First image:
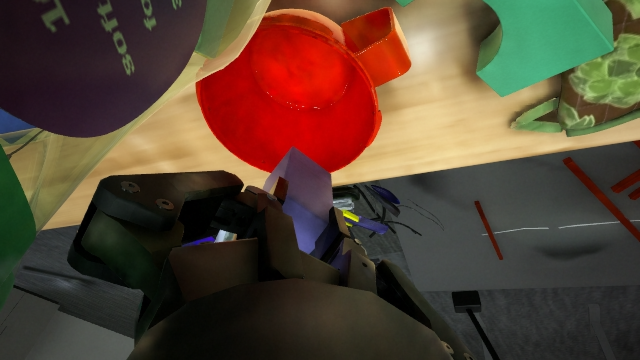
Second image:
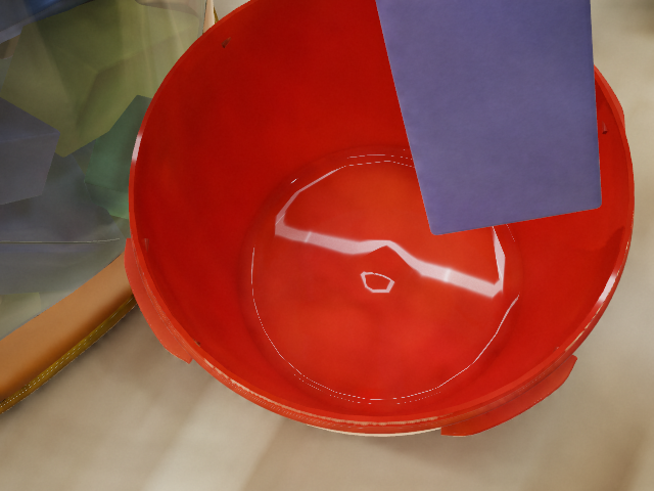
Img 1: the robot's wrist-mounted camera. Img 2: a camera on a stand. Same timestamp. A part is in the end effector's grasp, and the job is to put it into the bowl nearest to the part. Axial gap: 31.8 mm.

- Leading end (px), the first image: [298, 176]
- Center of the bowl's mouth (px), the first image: [287, 117]
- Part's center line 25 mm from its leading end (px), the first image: [295, 191]
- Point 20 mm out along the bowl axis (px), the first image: [282, 134]
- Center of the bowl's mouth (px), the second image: [377, 171]
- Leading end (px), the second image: [505, 169]
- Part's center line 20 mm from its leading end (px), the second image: [495, 102]
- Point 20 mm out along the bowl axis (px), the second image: [376, 136]
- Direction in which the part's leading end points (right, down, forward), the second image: [0.24, 0.67, 0.70]
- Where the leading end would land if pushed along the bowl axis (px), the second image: [491, 224]
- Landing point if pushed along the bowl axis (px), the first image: [304, 149]
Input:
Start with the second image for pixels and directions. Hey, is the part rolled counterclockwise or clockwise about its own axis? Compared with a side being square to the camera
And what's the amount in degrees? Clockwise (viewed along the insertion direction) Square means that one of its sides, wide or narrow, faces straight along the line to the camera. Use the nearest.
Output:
1° counterclockwise
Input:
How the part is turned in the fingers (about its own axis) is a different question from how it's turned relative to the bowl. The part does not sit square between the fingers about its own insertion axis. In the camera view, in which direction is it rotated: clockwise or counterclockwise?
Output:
Clockwise
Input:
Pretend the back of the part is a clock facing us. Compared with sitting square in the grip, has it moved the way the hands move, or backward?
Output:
It has moved the way the hands move, 7°.
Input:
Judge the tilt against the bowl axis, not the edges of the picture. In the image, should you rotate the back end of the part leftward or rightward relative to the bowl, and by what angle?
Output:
Rightward, 14°
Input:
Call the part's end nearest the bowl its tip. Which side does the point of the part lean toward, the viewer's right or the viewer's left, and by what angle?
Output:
The viewer's right, 14°
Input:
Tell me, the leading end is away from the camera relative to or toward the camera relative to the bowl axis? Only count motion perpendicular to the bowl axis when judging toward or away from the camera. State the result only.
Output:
Toward
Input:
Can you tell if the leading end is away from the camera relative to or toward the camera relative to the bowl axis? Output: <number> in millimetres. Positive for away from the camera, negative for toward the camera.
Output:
-12
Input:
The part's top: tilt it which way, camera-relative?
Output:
Toward the camera.
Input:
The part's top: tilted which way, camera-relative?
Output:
Away from the camera.
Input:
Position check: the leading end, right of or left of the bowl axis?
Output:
Right
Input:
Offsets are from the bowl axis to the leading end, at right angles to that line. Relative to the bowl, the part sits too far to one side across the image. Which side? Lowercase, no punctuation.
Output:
right
